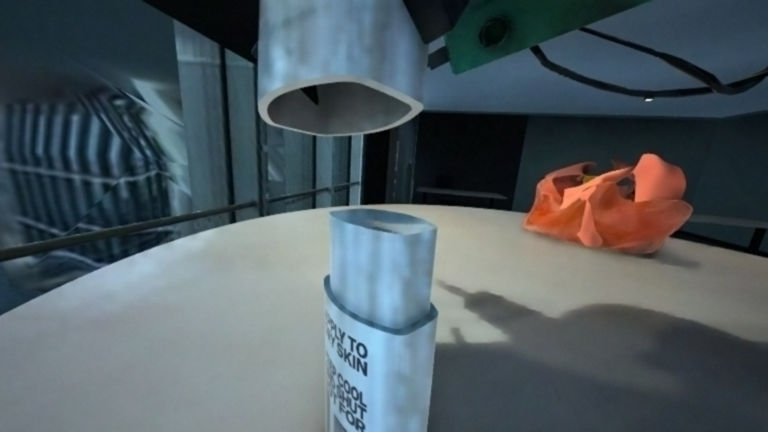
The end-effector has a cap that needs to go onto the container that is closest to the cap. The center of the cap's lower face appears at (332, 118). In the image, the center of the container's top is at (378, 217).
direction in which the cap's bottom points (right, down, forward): [-0.06, 0.99, 0.08]
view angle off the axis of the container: 78°
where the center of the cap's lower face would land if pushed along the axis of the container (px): (332, 229)
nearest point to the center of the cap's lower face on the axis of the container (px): (381, 130)

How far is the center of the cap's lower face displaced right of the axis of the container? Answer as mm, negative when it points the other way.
-13

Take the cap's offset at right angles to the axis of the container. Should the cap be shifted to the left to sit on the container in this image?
No

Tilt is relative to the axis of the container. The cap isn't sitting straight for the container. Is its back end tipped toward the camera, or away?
Away

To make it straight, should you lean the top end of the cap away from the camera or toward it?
toward

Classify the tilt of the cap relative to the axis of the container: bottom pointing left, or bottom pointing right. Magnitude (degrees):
left, 2°

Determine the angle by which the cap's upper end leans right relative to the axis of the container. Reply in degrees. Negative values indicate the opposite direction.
2

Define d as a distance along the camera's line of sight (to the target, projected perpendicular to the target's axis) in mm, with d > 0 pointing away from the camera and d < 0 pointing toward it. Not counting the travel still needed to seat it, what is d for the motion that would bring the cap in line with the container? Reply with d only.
15

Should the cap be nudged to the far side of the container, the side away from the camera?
Yes
